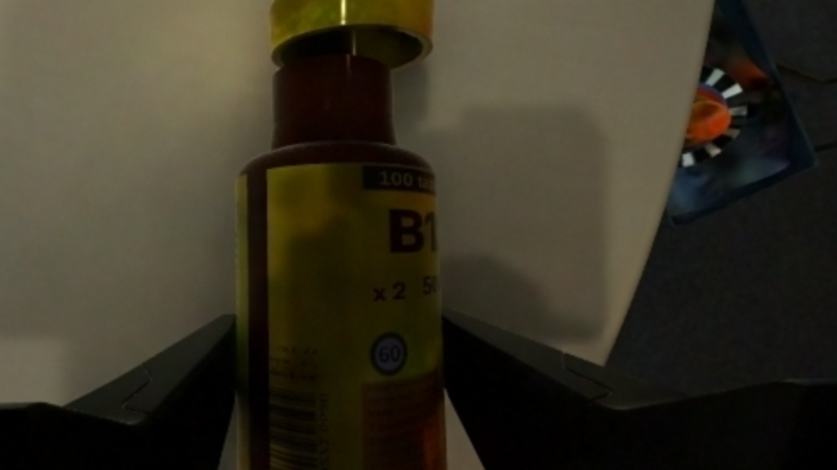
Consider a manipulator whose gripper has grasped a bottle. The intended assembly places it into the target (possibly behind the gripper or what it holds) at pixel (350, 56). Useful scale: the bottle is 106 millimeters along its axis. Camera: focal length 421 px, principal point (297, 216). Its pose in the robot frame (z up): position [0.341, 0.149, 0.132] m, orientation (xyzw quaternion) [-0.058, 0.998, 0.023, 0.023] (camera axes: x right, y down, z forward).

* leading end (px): (331, 81)
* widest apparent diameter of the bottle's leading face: 121 px
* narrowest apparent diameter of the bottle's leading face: 47 px
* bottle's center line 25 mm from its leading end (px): (333, 176)
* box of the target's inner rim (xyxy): [280, 28, 422, 76]
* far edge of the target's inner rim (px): (349, 76)
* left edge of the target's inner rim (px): (280, 60)
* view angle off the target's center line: 72 deg
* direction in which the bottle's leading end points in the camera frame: [-0.02, -1.00, 0.07]
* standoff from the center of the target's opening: 5 mm
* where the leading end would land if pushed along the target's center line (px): (331, 61)
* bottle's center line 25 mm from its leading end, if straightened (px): (333, 177)
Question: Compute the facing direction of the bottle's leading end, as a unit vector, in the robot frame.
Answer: [0.14, -0.98, -0.11]
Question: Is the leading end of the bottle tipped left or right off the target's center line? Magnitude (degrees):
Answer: 0 deg
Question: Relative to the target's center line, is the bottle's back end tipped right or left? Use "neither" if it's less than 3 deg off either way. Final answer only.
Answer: neither
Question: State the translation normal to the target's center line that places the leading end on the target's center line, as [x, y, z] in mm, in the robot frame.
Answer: [-4.6, -0.6, 3.6]
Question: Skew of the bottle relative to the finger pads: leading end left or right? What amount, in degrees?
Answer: 1 deg right
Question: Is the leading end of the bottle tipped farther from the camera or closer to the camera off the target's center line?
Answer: farther
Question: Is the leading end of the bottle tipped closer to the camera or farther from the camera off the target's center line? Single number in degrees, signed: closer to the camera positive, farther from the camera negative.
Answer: -7
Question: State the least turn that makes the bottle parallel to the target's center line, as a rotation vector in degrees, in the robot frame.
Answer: [-6, -1, 0]
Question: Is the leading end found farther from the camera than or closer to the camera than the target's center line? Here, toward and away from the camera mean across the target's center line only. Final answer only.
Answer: farther
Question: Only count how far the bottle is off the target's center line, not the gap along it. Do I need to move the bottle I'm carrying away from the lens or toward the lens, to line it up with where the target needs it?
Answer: I need to move it toward the lens.
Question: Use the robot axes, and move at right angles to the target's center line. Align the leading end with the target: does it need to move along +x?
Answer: no
